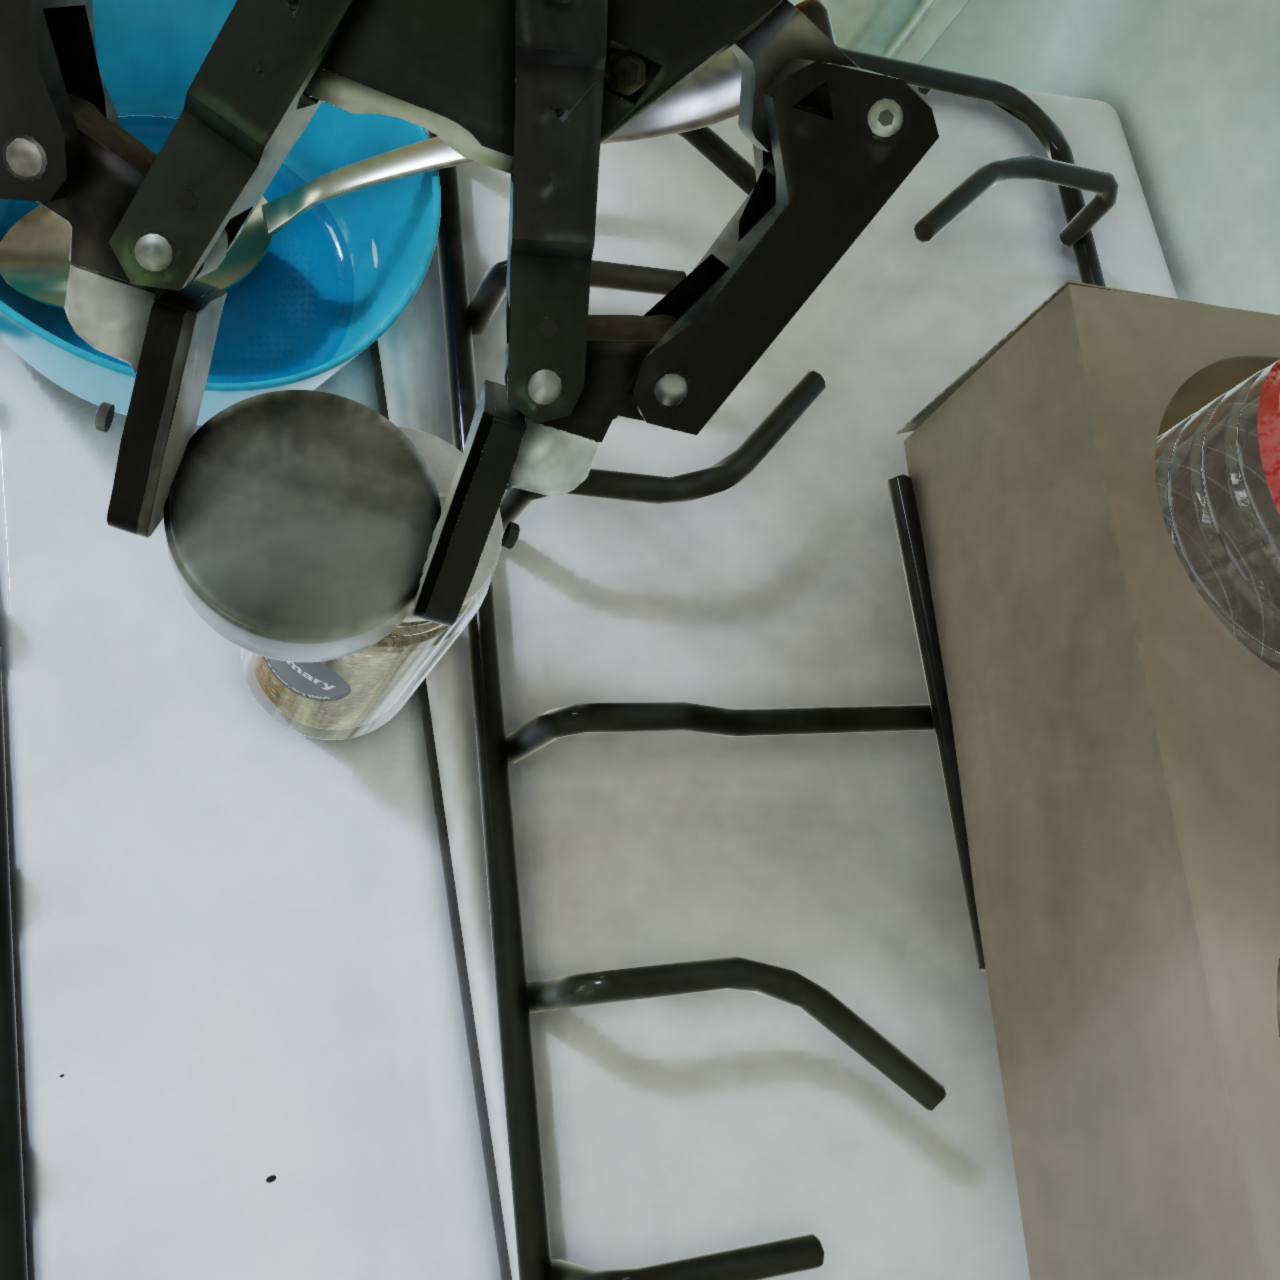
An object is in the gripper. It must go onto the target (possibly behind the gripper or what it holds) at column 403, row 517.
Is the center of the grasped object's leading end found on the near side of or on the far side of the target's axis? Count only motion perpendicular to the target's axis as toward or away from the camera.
near side
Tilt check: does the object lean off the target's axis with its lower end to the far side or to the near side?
far side
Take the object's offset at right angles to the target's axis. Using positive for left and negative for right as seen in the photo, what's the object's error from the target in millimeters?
+14.4 mm
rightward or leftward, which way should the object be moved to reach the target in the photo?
rightward
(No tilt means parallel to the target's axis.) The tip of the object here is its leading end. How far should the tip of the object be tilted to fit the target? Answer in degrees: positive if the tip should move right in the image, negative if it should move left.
-4°
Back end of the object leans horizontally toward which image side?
Left
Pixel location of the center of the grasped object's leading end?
x=304, y=539
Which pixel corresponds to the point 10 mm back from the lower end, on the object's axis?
x=306, y=519
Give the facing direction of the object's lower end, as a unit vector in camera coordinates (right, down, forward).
[-0.28, 0.26, 0.92]
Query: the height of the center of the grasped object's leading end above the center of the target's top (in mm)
5.6 mm
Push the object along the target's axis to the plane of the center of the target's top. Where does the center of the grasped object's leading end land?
x=299, y=551
